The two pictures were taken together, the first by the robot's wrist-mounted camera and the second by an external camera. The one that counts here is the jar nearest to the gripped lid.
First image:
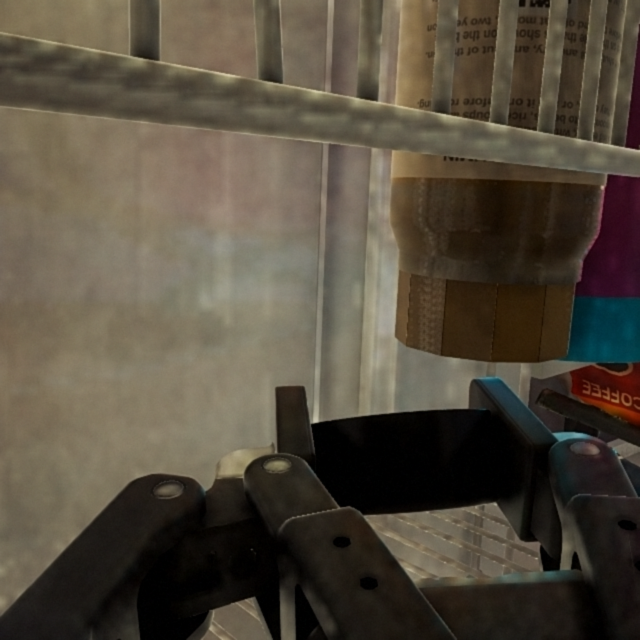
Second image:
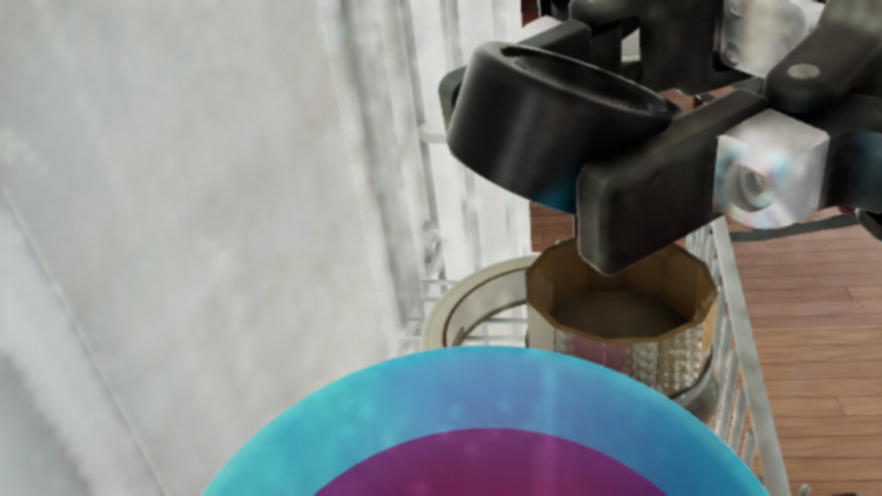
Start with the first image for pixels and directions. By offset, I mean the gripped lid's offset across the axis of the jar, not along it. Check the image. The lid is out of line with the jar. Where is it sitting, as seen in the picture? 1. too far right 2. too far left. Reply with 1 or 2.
2
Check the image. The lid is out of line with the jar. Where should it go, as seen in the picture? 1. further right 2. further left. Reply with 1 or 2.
1
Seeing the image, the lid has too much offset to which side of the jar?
The left
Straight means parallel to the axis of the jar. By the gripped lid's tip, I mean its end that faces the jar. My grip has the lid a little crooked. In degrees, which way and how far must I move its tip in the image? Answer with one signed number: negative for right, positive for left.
-11.1°
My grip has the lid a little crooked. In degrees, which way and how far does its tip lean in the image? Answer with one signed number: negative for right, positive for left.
11.1°
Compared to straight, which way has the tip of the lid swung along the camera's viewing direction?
Away from the camera
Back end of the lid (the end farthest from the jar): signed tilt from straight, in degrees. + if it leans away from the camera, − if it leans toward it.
-22.2°
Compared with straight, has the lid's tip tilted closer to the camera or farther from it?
Farther from the camera.
